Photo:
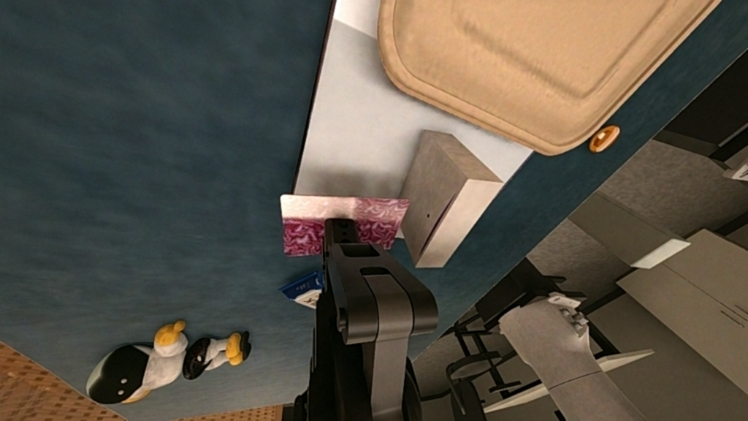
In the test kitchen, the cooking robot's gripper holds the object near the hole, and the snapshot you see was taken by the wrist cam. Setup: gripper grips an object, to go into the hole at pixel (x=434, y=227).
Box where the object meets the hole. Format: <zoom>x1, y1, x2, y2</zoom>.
<zoom>220, 110, 480, 370</zoom>
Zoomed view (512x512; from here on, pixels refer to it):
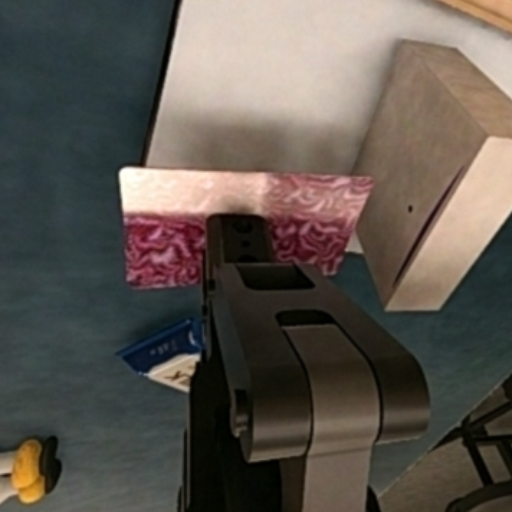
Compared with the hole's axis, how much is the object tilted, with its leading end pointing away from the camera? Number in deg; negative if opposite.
0
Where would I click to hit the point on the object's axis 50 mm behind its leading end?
(231, 230)
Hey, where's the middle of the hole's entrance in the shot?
(422, 232)
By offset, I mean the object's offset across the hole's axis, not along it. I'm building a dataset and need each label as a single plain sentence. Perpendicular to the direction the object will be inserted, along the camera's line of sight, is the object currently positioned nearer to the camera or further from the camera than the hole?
It is positioned further from the camera.
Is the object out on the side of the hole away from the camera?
Yes
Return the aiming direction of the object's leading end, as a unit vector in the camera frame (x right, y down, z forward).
[0.96, 0.02, 0.29]
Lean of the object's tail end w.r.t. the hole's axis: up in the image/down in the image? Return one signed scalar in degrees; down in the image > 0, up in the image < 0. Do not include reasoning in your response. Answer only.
2
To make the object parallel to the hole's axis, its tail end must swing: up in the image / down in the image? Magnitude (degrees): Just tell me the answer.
Up, 2°
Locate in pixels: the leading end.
(354, 229)
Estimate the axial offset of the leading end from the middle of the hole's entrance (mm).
20 mm
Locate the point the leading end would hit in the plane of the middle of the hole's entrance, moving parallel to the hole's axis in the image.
(397, 231)
